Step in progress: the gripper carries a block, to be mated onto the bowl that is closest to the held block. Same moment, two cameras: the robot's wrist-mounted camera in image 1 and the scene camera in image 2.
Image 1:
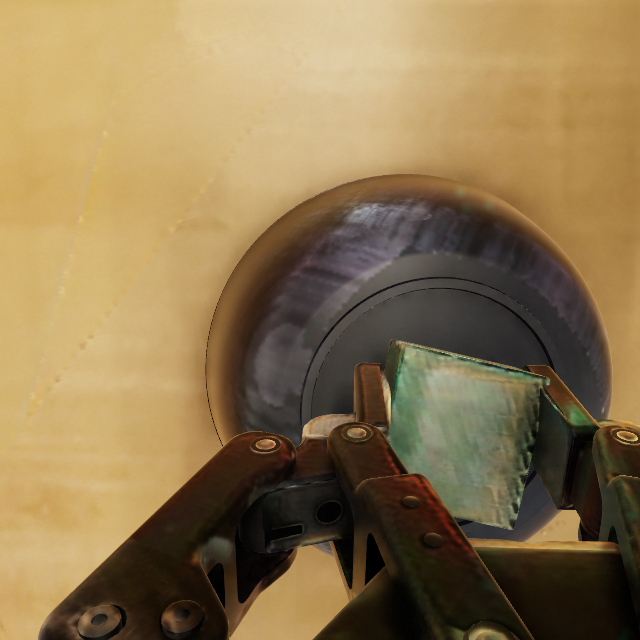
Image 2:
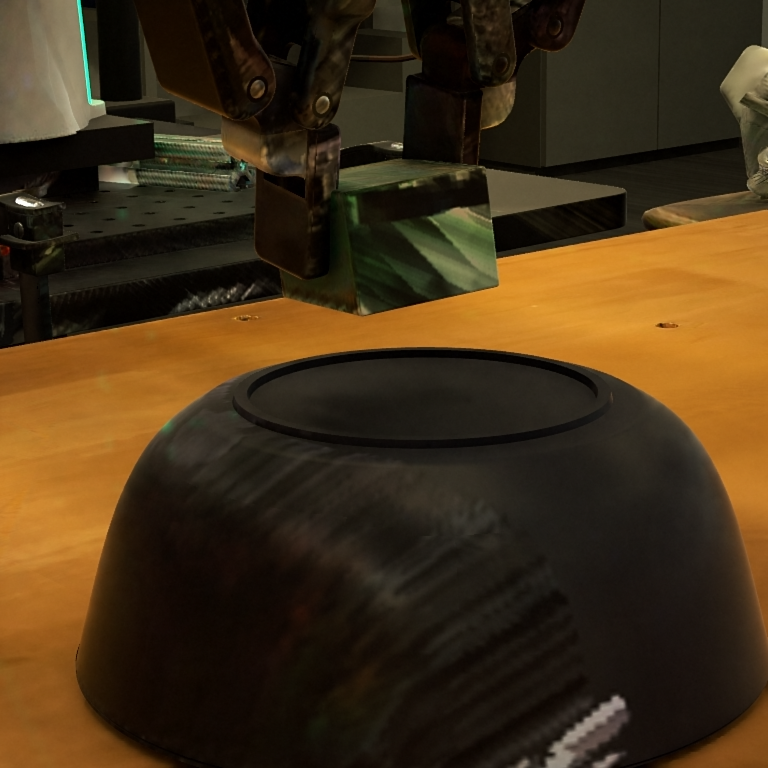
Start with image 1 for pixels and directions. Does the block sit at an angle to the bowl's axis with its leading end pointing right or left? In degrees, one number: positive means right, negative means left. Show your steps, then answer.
Leading end at (437, 417)
20 mm back along its center line: (451, 433)
If it were straight, that would be at (455, 440)
The difference has a component of 4.4 px left
At about 3.76 px/mm, that's 4.4 / 3.76 = 1.2 mm
Its tail end leans asin(1.2 / 20) = 3° that way, so its leading end points right
Answer: 3
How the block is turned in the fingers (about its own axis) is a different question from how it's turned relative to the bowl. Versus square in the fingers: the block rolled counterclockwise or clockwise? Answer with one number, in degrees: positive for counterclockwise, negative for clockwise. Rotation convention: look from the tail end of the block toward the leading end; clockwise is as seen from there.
-11
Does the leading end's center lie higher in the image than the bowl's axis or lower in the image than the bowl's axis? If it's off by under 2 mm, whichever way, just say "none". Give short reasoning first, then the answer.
Leading end at (437, 417), bowl at (431, 411)
Gap along the axis ≈ 25.4 mm
Pushed straight on, it lands at (420, 395)
Its miss has a component of 16.7 px up in the image
Scale that way ≈ 2.87 px/mm
Offset = 16.7 / 2.87 = 5.8 mm
Answer: higher
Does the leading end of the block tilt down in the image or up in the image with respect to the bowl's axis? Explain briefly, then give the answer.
Leading end at (437, 417)
20 mm back along its center line: (451, 433)
If it were straight, that would be at (455, 440)
The difference has a component of 6.6 px up in the image
At about 3.66 px/mm, that's 6.6 / 3.66 = 1.8 mm
Its tail end leans asin(1.8 / 20) = 5° that way, so its leading end points down in the image
Answer: down
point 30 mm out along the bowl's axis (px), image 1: (454, 441)
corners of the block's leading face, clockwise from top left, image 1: (390, 338), (516, 366), (484, 496), (360, 468)
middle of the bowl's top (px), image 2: (419, 397)
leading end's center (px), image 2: (389, 293)
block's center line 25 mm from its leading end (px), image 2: (377, 188)
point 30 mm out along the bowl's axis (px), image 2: (418, 275)
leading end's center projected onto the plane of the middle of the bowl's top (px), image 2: (391, 396)
